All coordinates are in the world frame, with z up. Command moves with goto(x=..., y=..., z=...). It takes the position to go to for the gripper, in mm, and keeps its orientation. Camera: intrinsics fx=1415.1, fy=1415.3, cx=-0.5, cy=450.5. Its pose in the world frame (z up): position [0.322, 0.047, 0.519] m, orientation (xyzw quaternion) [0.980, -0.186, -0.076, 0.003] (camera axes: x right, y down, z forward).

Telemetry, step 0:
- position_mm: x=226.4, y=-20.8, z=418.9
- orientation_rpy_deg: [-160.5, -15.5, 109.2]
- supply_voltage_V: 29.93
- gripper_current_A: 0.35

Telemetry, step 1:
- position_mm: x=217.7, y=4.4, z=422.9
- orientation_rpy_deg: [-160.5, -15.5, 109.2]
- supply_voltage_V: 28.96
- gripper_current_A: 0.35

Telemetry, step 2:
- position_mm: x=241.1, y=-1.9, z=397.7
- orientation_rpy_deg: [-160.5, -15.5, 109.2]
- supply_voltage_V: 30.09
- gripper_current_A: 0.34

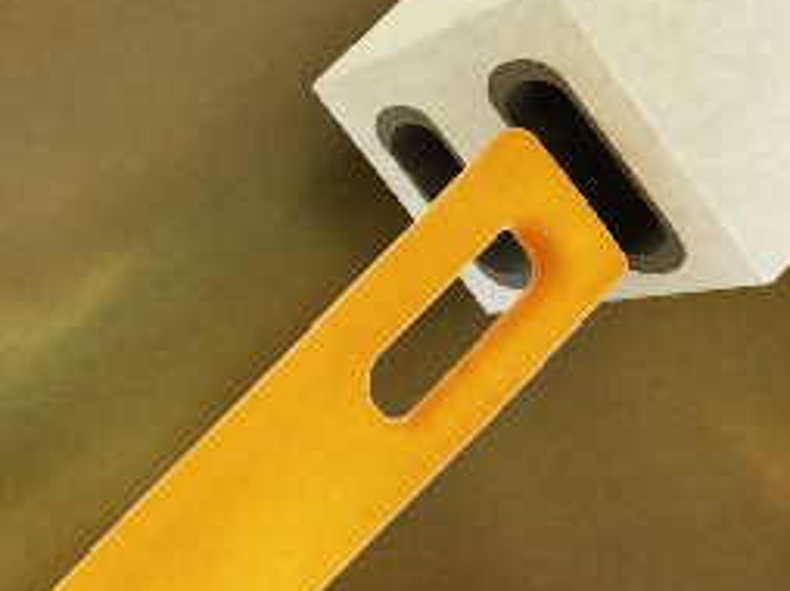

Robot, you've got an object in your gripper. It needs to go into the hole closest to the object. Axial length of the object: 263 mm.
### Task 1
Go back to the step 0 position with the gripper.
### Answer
goto(x=226.4, y=-20.8, z=418.9)

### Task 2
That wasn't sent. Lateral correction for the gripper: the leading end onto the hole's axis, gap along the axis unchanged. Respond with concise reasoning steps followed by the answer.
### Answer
Now at x=241.1, y=-1.9, z=397.7
Move by x=-1.1, y=0.1, z=-3.2
x: 241.1 - 1.1 = 240.0
y: -1.9 + 0.1 = -1.8
z: 397.7 - 3.2 = 394.5
Answer: goto(x=240.0, y=-1.8, z=394.5)
